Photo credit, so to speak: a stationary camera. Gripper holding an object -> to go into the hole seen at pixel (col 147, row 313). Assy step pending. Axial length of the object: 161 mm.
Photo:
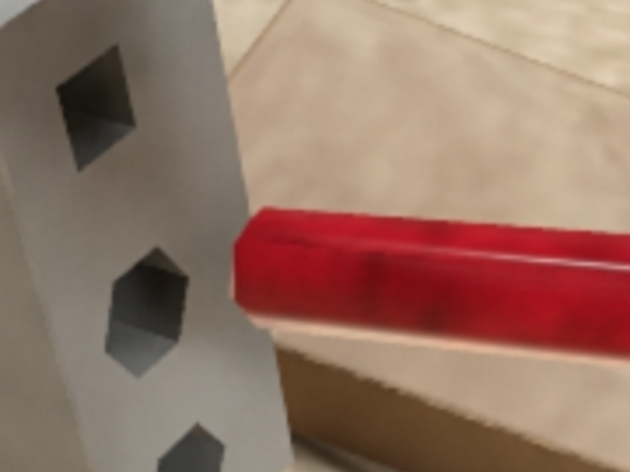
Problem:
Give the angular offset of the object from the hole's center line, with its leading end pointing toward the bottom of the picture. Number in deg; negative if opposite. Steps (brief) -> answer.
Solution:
Leading end at (249, 267)
20 mm back along its center line: (484, 289)
If it were straight, that would be at (458, 329)
The difference has a component of 48.1 px toward the top of the picture
At about 13.4 px/mm, that's 48.1 / 13.4 = 3.6 mm
Its back end leans asin(3.6 / 20) = 10° that way, so its leading end points toward the bottom of the picture
=> 10
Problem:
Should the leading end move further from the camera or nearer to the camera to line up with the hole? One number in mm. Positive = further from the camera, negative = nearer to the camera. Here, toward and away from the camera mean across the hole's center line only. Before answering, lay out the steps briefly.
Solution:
Leading end at (249, 267), hole at (147, 313)
Gap along the axis ≈ 12.0 mm
Pushed straight in, it lands at (139, 234)
Its miss has a component of 30.9 px nearer to the camera
Scale that way ≈ 7.07 px/mm
Offset = 30.9 / 7.07 = 4.4 mm
=> 4.4
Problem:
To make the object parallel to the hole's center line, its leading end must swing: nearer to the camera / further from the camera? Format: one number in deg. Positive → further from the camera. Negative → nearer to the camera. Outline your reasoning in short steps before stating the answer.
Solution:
If it were straight, the object would be seen about 55° from end-on
It's seen about 65° from end-on
Its back end leans 65 - 55 = 10° further from the camera, so its leading end points nearer to the camera
=> 10
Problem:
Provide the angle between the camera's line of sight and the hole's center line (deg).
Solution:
52°
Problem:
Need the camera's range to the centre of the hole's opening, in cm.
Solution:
14.3 cm
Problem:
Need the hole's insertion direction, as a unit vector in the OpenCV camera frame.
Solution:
[-0.78, -0.34, 0.53]
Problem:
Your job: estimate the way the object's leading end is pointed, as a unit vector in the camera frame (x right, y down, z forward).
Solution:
[-0.89, -0.17, 0.42]
